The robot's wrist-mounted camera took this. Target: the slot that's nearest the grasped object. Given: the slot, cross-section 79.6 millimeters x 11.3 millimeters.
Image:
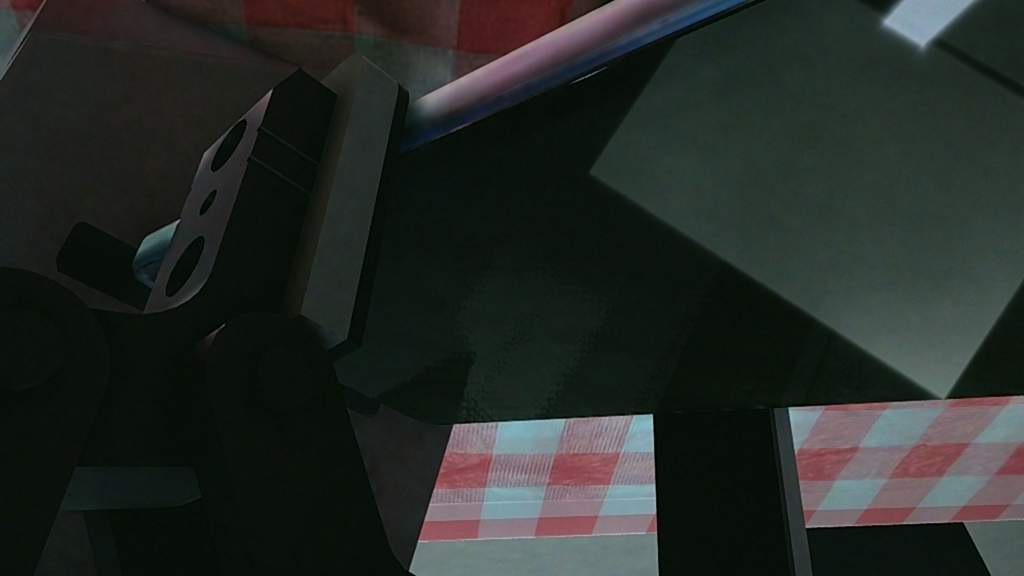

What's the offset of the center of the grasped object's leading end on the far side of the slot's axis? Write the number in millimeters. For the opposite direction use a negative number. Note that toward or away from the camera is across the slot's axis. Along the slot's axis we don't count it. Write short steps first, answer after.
Leading end at (297, 344), slot at (241, 330)
Gap along the axis ≈ 16.6 mm
Pushed straight in, it lands at (262, 350)
Its miss has a component of 15.7 px away from the camera
Scale that way ≈ 4.24 px/mm
Offset = 15.7 / 4.24 = 3.7 mm
Final answer: 3.7
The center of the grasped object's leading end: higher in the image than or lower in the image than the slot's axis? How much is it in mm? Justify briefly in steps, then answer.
Leading end at (297, 344), slot at (241, 330)
Gap along the axis ≈ 16.6 mm
Pushed straight in, it lands at (262, 350)
Its miss has a component of 24.6 px down in the image
Scale that way ≈ 4.48 px/mm
Offset = 24.6 / 4.48 = 5.5 mm
Final answer: lower, 5.5 mm
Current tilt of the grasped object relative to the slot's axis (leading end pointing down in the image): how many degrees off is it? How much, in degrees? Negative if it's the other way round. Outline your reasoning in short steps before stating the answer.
Leading end at (297, 344)
50 mm back along its center line: (440, 315)
If it were straight, that would be at (440, 318)
The difference has a component of 2.8 px up in the image
At about 5.97 px/mm, that's 2.8 / 5.97 = 0.5 mm
Its back end leans asin(0.5 / 50) = 1° that way, so its leading end points down in the image
Final answer: 1
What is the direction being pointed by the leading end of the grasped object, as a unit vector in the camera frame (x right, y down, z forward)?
[-0.66, 0.15, 0.73]
